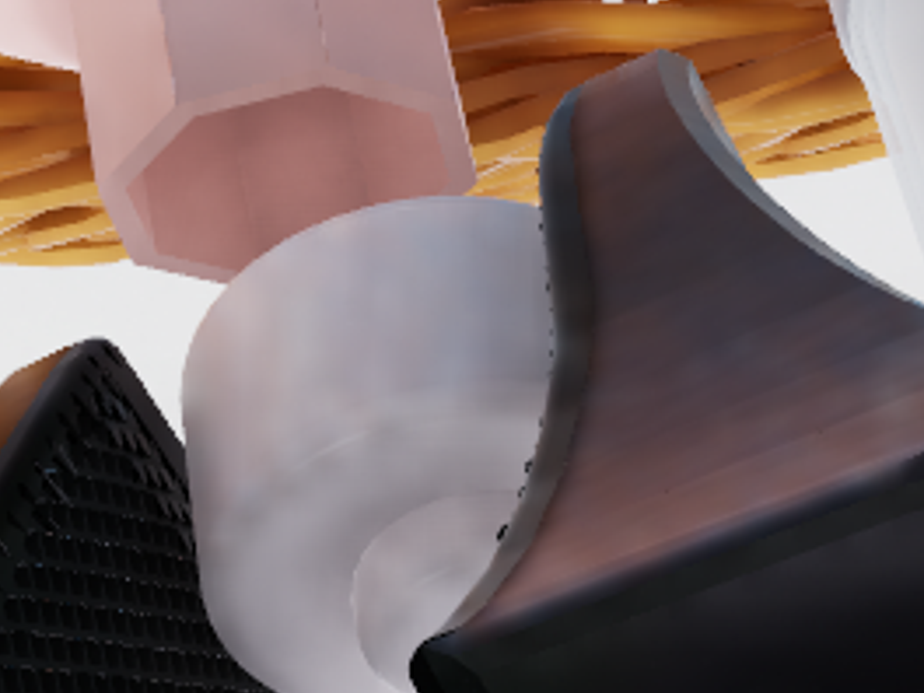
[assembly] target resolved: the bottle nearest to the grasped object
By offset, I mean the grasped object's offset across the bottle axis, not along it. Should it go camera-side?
Yes.

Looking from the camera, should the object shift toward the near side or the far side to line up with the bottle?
Near side

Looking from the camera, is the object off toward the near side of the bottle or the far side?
Far side

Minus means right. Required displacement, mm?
5.0 mm

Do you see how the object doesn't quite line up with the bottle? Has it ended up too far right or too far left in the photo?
It's ended up too far right.

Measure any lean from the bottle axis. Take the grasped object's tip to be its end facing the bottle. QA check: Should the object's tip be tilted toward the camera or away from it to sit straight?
The tip should be tilted 12.9° toward the camera.

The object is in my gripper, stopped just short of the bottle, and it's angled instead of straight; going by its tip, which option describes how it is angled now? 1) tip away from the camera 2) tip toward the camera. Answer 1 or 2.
1

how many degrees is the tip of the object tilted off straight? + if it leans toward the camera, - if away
-12.9°
